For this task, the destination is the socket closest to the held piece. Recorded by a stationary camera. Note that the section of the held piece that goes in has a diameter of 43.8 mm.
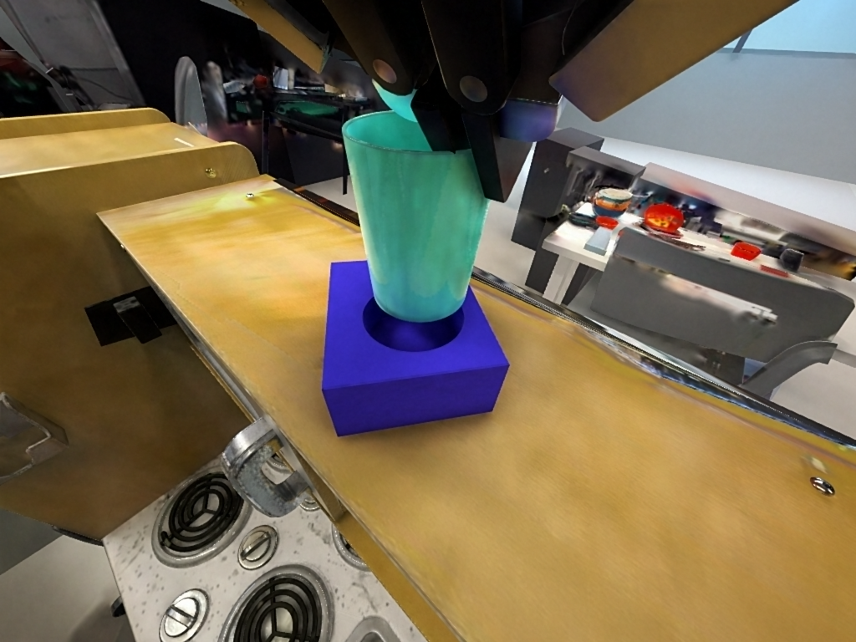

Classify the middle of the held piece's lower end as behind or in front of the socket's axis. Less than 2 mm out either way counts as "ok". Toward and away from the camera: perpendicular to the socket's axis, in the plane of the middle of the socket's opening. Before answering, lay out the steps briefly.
Bottom at [419, 291], socket at [413, 313]
Gap along the axis ≈ 8.0 mm
Pushed straight in, it lands at [419, 304]
Its miss has a component of 9.0 px away from the viewer
Scale that way ≈ 1.38 px/mm
Offset = 9.0 / 1.38 = 6.5 mm
Final answer: behind
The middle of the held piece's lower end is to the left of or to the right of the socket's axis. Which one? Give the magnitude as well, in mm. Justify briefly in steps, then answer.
Bottom at [419, 291], socket at [413, 313]
Gap along the axis ≈ 8.0 mm
Pushed straight in, it lands at [419, 304]
Its miss has a component of 5.3 px to the right
Scale that way ≈ 2.12 px/mm
Offset = 5.3 / 2.12 = 2.5 mm
Final answer: 2.5 mm right
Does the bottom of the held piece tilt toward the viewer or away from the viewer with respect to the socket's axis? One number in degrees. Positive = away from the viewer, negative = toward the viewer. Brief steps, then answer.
Bottom at [419, 291]
50 mm back along its center line: [421, 177]
If it were straight, that would be at [424, 176]
The difference has a component of 1.7 px toward the viewer
At about 0.94 px/mm, that's 1.7 / 0.94 = 1.8 mm
Its top leans asin(1.8 / 50) = 2° that way, so its bottom points away from the viewer
Final answer: +2
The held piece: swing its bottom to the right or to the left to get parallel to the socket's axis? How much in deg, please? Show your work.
Bottom at [419, 291]
50 mm back along its center line: [421, 177]
If it were straight, that would be at [424, 176]
The difference has a component of 2.6 px to the left
At about 2.91 px/mm, that's 2.6 / 2.91 = 0.9 mm
Its top leans asin(0.9 / 50) = 1° that way, so its bottom points to the right
Final answer: 1° left
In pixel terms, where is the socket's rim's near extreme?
[412, 352]
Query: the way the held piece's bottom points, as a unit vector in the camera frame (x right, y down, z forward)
[-0.03, 0.71, 0.71]
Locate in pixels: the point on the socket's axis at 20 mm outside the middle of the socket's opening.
[414, 277]
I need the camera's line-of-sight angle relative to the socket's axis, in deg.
48
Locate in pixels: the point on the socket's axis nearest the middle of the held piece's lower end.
[414, 300]
